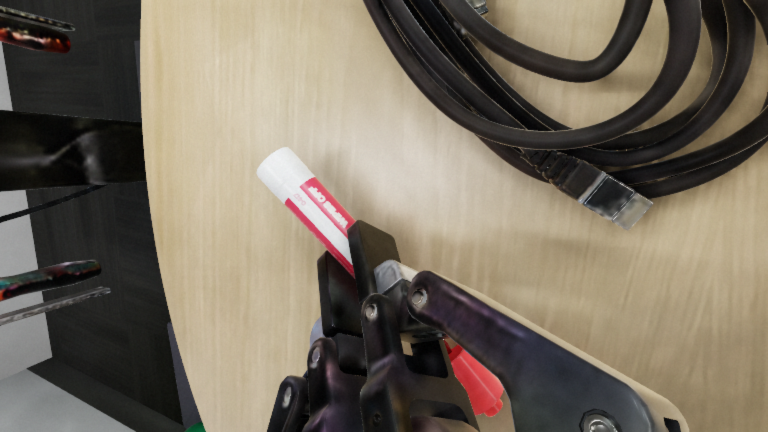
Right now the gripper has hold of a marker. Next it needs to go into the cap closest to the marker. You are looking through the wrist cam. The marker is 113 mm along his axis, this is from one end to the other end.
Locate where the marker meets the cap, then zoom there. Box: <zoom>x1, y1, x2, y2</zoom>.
<zoom>420, 310, 520, 410</zoom>
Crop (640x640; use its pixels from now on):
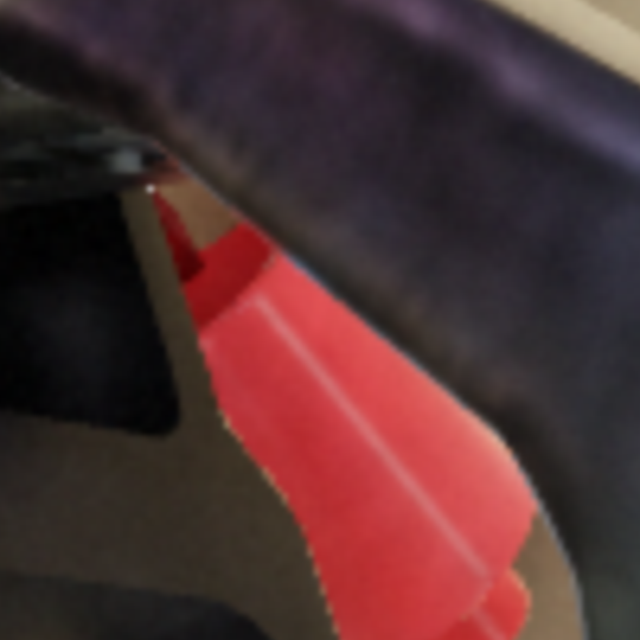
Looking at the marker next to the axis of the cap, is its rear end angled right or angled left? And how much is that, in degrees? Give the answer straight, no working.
4 degrees left
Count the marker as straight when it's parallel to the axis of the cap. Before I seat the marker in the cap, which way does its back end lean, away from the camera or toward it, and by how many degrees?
Toward the camera, by 9 degrees.
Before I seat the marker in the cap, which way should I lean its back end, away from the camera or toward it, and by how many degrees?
Away from the camera, by 9 degrees.
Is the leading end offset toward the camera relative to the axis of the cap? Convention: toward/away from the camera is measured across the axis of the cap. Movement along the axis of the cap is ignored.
Yes
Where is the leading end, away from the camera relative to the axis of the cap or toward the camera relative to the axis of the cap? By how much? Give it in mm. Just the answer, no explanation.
2.5 mm toward
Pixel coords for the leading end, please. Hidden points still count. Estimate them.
(190, 270)
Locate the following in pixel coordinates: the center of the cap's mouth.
(203, 289)
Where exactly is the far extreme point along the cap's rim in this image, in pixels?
(186, 268)
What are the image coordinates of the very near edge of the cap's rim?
(223, 313)
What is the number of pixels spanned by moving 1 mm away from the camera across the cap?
4.2
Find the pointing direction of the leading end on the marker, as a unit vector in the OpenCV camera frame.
[0.68, 0.73, 0.02]
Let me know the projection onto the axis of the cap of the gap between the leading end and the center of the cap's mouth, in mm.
2.2
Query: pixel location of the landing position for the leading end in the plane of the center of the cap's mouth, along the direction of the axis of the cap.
(212, 296)
